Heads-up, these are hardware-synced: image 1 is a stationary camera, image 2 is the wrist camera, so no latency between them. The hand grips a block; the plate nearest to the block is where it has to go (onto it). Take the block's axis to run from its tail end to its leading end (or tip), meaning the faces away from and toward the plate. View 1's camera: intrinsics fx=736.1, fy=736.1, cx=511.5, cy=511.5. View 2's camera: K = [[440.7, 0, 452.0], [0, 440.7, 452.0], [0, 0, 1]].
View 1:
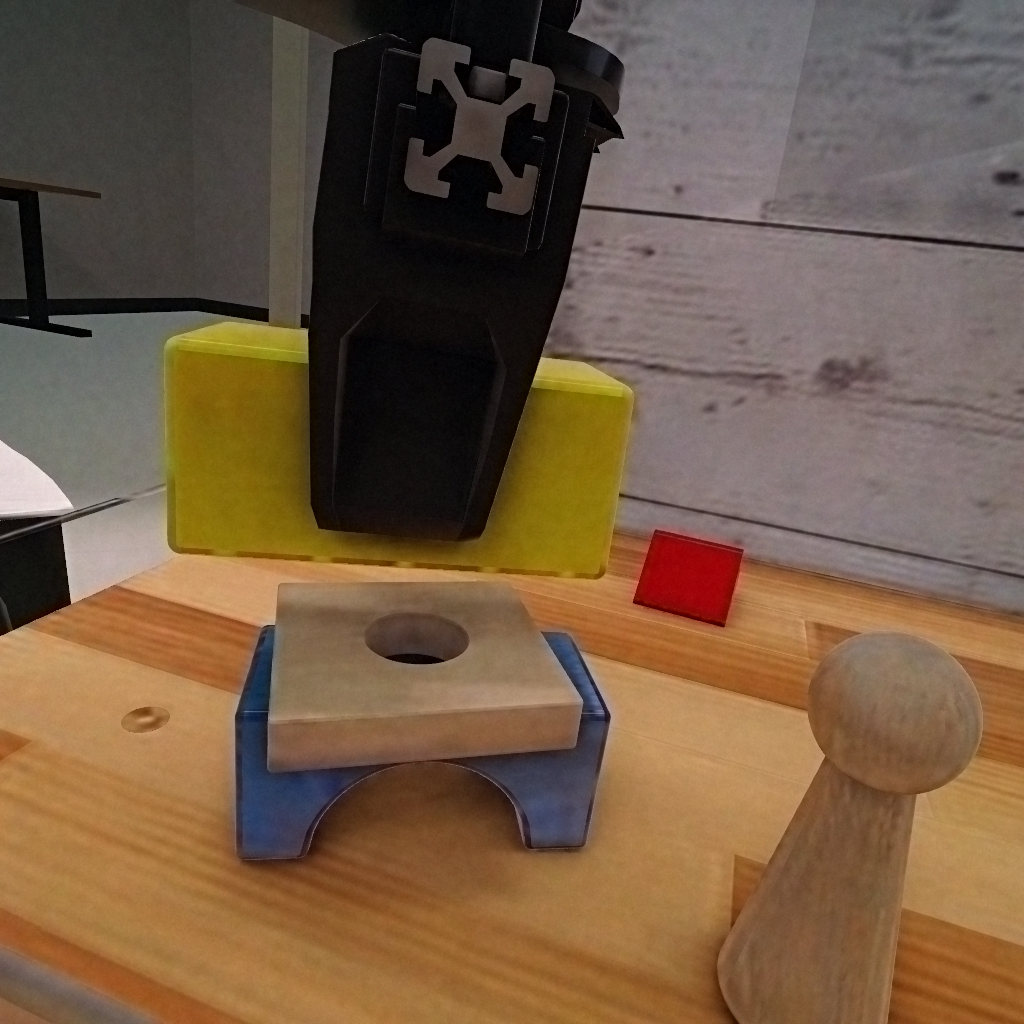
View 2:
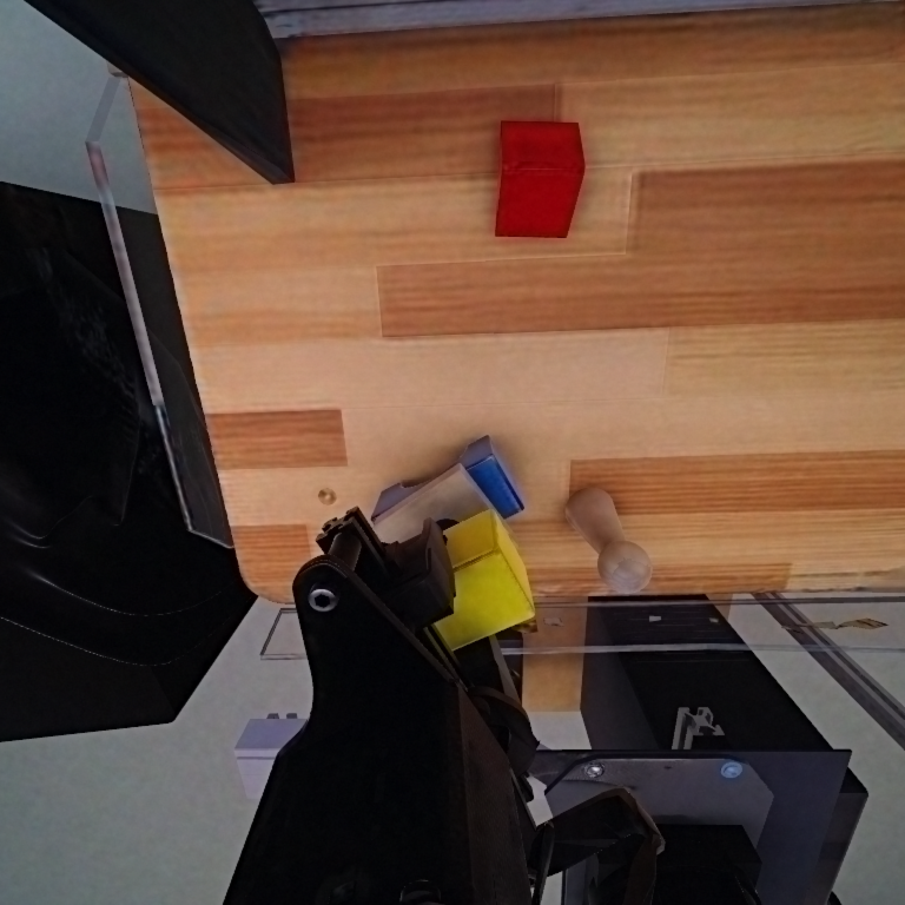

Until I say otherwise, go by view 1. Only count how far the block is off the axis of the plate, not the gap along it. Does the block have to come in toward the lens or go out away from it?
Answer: out
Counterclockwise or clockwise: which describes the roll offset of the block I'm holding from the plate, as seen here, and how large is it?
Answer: Clockwise, 8°.
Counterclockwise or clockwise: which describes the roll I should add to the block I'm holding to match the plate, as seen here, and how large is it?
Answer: Counterclockwise, 8°.
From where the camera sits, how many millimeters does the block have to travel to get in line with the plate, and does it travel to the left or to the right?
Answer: 3.8 mm, to the right
